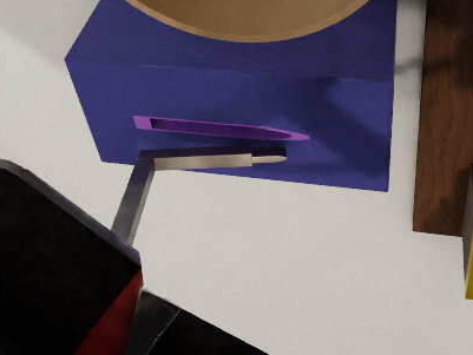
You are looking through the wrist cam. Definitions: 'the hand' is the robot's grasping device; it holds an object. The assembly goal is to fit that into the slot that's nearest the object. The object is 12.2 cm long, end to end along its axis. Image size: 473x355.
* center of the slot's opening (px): (219, 129)
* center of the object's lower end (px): (212, 152)
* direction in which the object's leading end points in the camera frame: [0.03, -0.25, 0.97]
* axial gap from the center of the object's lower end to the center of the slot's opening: 7.2 mm
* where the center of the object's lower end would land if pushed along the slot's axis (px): (217, 137)

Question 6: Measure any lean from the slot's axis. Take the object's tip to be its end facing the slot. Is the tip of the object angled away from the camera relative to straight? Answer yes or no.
yes

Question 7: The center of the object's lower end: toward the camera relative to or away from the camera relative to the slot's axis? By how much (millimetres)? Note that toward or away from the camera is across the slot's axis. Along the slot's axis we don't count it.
4.3 mm away

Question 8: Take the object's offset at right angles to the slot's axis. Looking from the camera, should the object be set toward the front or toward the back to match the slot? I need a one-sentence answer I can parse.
It should be set toward the front.
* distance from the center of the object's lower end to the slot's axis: 4.3 mm
